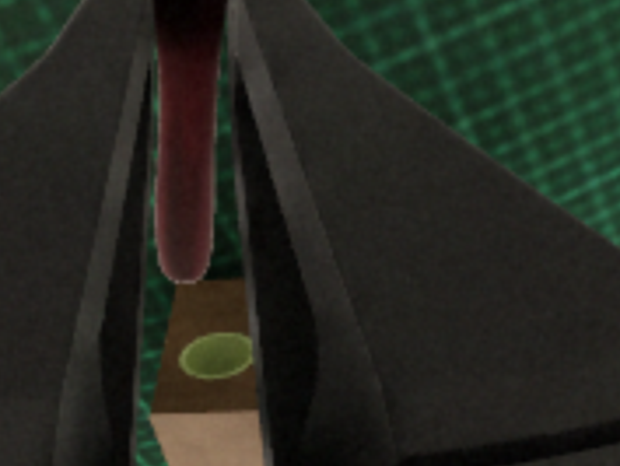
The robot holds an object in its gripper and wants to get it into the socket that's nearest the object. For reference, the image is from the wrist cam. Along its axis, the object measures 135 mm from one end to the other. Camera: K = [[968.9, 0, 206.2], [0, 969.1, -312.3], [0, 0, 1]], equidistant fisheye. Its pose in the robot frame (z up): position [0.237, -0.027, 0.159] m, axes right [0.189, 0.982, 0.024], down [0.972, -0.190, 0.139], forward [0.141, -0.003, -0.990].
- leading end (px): [184, 274]
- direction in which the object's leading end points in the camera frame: [-0.03, 0.91, 0.41]
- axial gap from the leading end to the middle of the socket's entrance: 26 mm
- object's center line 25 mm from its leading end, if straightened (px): [151, 161]
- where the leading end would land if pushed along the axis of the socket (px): [213, 371]
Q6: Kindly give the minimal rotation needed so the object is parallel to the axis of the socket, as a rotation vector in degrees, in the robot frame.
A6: [0, -16, 12]
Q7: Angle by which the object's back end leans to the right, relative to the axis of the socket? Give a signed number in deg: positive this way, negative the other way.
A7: +9
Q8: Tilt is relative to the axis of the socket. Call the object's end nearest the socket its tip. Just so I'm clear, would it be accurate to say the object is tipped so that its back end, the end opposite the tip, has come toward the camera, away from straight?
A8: Yes
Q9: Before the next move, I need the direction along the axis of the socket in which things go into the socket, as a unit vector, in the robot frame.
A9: [1.00, 0.00, 0.00]
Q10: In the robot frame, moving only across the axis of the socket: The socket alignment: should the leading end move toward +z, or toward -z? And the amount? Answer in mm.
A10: 4 mm -z
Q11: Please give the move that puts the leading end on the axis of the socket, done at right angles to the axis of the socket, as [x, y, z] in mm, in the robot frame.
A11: [0.0, 1.0, -4.1]
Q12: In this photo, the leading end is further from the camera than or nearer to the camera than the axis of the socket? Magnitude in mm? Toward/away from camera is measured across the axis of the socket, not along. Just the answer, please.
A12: 4 mm nearer
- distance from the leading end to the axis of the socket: 4 mm
